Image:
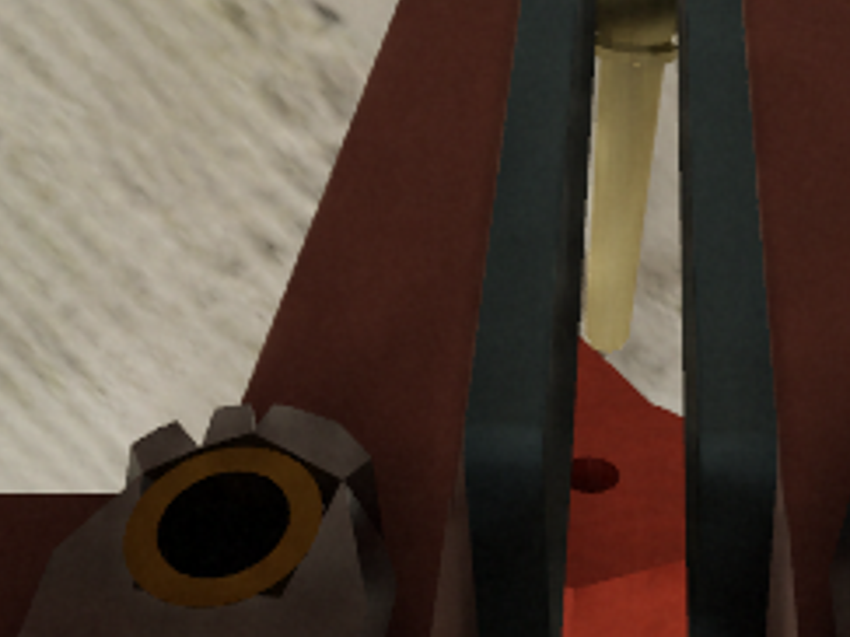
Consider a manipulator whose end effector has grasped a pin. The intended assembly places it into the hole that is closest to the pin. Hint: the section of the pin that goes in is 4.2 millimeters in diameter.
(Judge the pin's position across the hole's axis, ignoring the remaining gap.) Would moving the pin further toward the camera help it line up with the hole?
No
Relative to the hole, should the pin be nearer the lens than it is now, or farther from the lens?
Farther
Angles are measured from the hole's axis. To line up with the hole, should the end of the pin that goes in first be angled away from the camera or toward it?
away
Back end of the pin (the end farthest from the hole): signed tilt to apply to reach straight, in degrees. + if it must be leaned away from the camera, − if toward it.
-7°
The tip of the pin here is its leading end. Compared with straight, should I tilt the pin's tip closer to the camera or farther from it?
Farther from the camera.
